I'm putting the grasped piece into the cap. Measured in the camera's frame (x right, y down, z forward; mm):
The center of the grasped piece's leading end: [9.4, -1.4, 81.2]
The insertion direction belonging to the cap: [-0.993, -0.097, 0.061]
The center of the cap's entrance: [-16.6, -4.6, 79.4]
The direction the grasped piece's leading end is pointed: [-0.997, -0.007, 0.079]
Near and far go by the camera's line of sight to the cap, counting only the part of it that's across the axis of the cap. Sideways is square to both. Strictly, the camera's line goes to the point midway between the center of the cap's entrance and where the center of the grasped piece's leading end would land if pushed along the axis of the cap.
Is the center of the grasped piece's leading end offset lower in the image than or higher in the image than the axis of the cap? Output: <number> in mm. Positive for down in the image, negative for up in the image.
1
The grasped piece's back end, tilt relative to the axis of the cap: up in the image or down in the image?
up
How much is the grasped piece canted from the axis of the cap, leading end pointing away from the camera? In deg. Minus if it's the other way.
0.9
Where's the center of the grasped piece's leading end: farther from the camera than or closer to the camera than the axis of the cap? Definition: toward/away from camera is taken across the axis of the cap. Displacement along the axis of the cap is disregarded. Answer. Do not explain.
farther
